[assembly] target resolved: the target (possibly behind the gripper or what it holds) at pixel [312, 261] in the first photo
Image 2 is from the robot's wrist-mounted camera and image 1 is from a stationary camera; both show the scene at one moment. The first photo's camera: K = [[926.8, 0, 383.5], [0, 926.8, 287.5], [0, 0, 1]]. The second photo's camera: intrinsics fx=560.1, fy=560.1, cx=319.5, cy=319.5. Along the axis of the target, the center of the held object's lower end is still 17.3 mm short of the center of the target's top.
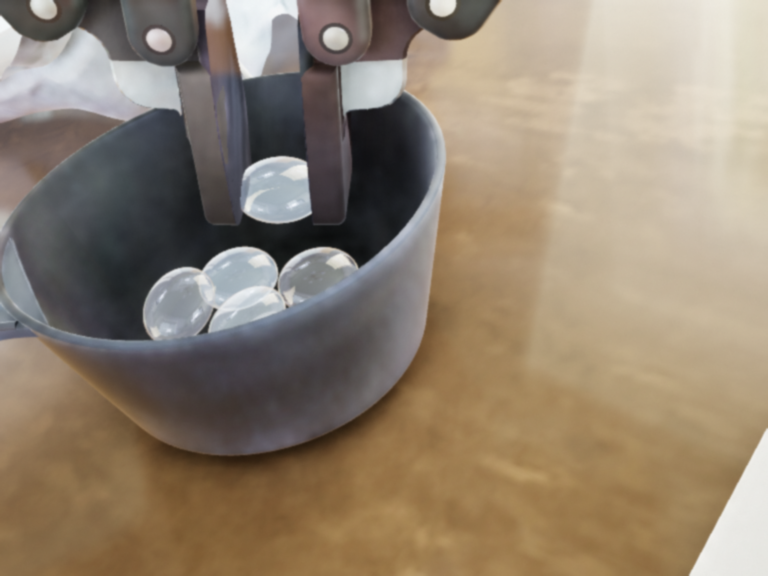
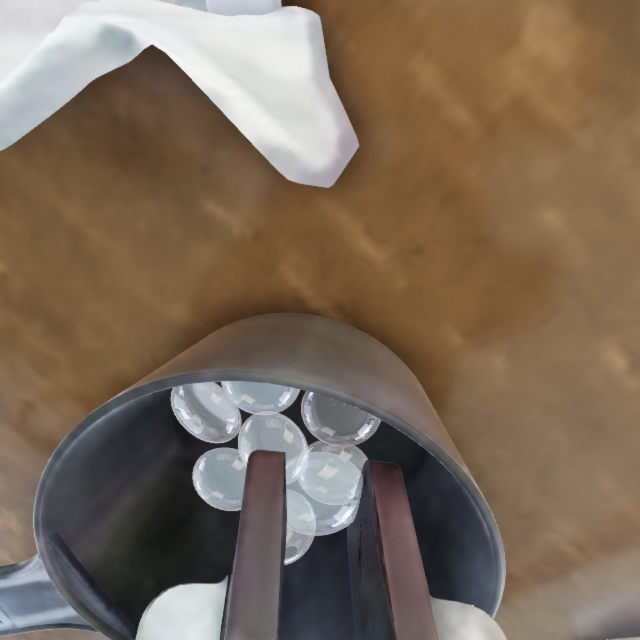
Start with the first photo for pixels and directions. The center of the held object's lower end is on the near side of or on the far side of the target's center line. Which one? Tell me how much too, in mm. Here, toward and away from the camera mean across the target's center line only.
0.2 mm to the near side
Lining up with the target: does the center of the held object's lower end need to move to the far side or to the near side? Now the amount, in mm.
0.2 mm to the far side
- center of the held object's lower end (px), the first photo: (281, 203)
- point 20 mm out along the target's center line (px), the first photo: (290, 189)
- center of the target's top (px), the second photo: (338, 425)
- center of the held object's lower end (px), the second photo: (317, 480)
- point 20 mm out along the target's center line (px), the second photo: (327, 489)
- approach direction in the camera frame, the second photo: [0.13, -0.46, 0.88]
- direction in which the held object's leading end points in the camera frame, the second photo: [-0.04, -0.47, 0.88]
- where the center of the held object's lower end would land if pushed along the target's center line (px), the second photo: (327, 426)
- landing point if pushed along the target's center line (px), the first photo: (301, 265)
